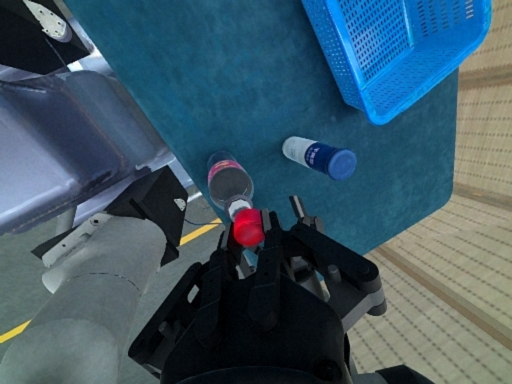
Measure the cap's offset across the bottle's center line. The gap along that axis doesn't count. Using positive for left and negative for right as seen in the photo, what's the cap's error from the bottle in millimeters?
-5 mm
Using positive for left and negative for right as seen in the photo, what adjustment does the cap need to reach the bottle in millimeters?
+5 mm
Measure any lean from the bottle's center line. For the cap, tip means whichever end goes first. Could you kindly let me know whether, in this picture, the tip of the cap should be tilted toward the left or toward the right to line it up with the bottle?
The tip should be tilted toward the left.
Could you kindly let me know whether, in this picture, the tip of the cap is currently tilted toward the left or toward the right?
The tip is tilted toward the right.
